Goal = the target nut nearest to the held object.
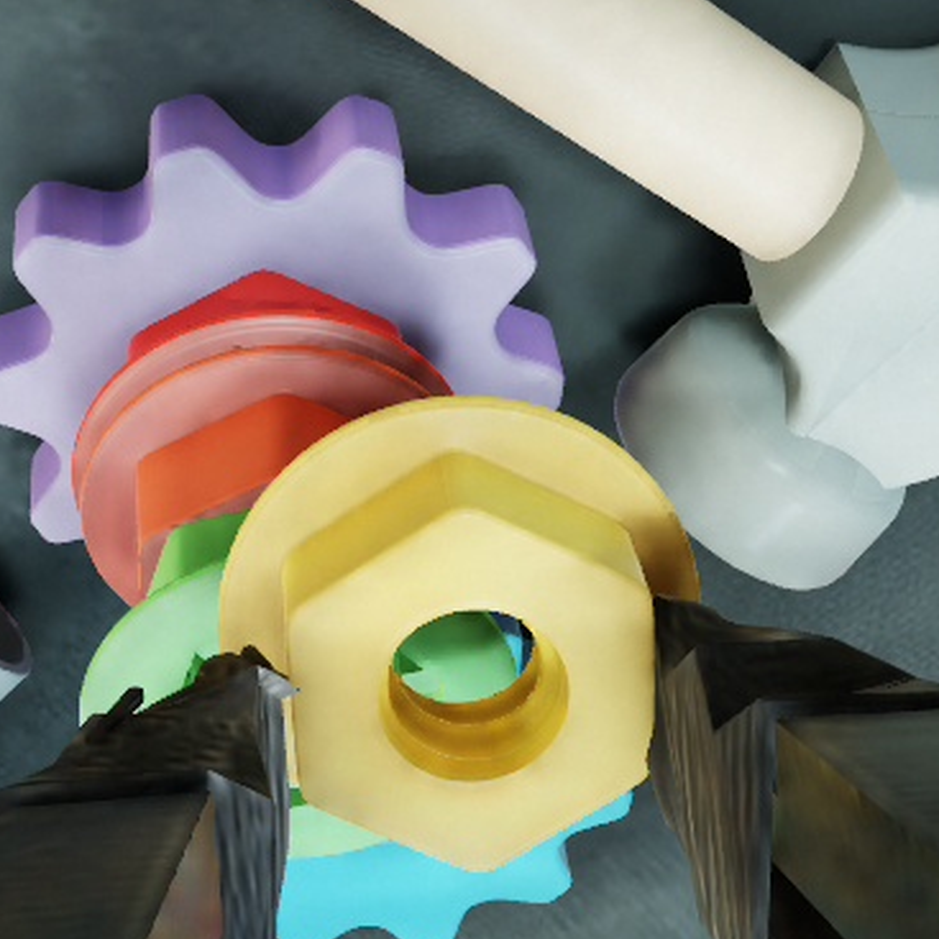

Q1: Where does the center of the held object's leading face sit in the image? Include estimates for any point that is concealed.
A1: (458, 618)

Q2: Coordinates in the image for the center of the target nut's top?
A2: (301, 720)

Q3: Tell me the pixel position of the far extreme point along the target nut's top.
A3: (325, 861)

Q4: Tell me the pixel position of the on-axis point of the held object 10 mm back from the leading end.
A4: (470, 681)

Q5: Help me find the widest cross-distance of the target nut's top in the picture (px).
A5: 442

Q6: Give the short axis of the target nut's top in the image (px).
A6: 304

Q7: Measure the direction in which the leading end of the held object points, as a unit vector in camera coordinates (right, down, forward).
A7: [-0.05, -0.38, 0.92]

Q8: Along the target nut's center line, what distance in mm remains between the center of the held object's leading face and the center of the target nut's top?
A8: 7 mm

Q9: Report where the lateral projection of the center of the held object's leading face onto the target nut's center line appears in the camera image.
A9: (307, 783)

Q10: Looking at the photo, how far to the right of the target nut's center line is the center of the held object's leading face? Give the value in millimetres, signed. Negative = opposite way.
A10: 13

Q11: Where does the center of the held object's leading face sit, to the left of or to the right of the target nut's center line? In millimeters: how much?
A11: 13 mm right

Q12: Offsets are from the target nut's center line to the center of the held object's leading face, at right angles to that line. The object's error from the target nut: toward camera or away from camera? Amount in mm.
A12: Toward camera, 15 mm.

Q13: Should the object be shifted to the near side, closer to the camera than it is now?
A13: No

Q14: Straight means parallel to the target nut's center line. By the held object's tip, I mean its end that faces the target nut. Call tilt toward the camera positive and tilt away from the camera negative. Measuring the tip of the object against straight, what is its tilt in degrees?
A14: -19°

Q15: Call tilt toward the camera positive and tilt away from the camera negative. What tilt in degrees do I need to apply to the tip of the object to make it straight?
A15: +19°
